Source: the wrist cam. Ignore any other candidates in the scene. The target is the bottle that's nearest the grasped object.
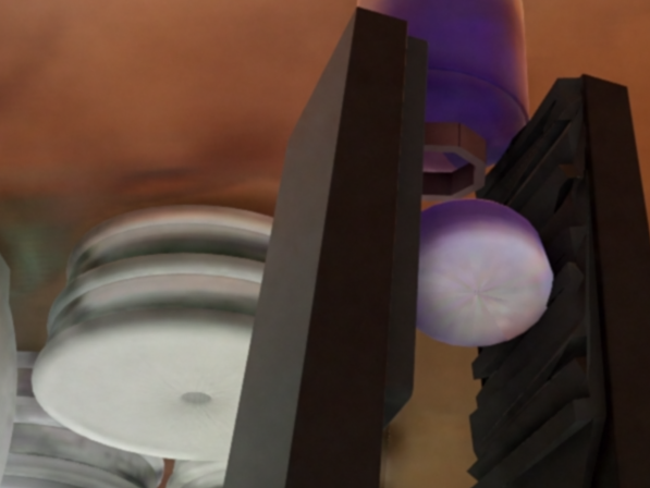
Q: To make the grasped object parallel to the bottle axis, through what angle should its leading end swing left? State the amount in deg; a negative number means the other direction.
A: -8

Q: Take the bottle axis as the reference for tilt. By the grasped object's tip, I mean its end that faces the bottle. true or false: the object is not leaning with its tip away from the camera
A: false

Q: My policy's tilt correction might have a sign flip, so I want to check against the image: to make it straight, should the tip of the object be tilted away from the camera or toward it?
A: The tip should be tilted toward the camera.

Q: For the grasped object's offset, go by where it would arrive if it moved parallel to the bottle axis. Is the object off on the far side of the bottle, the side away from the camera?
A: No

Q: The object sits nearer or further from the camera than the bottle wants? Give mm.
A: Nearer, 10.0 mm.
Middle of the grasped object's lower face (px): [467, 253]
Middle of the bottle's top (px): [437, 174]
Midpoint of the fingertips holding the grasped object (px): [454, 120]
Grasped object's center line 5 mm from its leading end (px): [473, 281]
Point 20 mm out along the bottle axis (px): [432, 312]
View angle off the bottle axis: 55°
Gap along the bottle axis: 17.9 mm
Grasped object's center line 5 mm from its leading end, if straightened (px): [466, 292]
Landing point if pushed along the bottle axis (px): [467, 128]
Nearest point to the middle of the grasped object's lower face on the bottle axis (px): [433, 296]
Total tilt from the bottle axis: 23°
